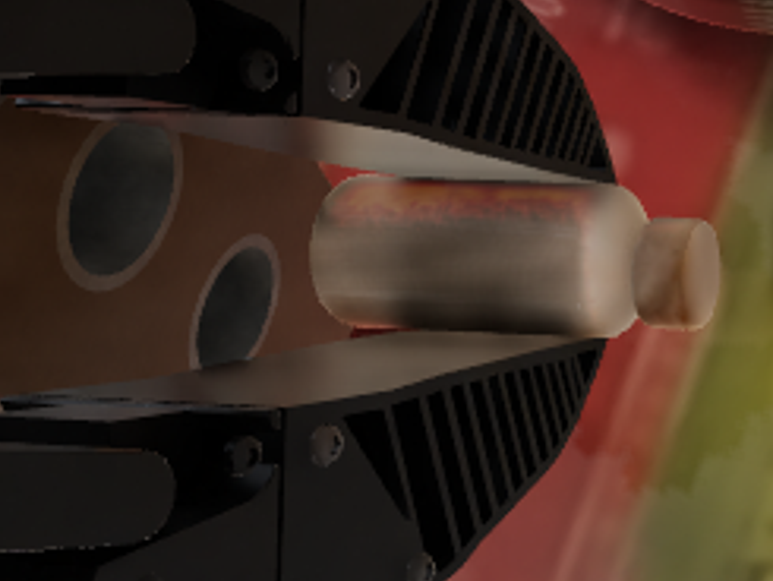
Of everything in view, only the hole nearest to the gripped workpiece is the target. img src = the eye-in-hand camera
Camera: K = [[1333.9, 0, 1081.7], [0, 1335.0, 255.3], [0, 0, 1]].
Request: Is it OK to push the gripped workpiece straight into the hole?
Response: Not yet. Swing the gripped workpiece's back end 10° down in the image and 12° away from the camera, pivoting on its leading end. Then push it straight in.
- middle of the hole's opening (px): x=124, y=197
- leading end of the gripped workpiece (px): x=351, y=250
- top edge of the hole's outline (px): x=149, y=118
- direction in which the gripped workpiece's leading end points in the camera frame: [-1.00, -0.04, 0.07]
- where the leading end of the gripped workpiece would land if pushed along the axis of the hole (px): x=125, y=197
